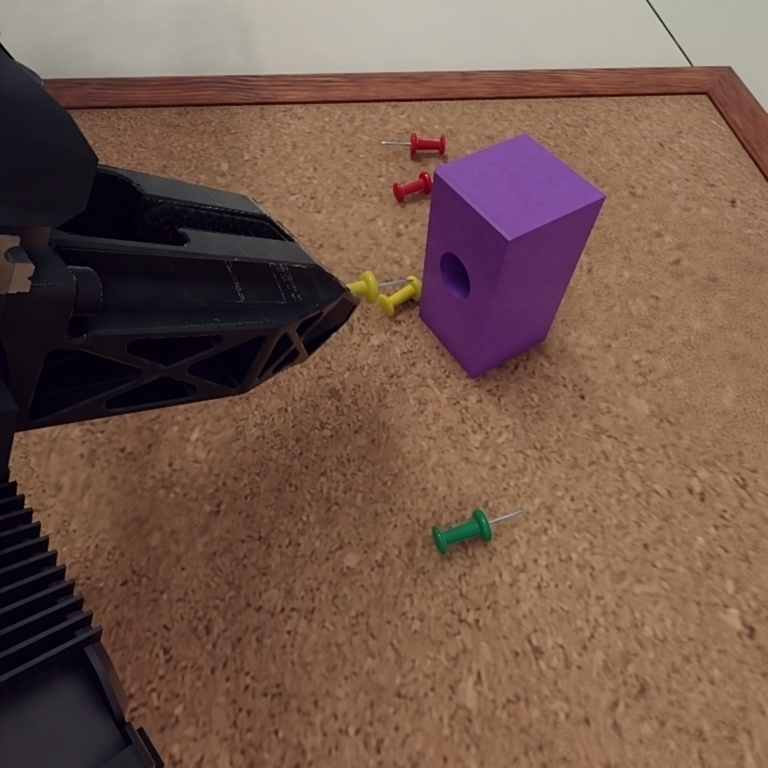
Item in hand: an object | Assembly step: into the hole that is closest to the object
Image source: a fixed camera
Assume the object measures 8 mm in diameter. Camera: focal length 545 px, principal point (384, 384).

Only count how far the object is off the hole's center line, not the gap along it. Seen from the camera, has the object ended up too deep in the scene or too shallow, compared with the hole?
Too deep
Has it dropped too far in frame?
No
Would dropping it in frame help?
Yes
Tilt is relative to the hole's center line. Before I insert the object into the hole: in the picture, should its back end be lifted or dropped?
Dropped
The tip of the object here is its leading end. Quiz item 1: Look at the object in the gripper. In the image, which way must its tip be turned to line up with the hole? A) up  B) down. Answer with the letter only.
A
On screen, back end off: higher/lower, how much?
Higher, 13°
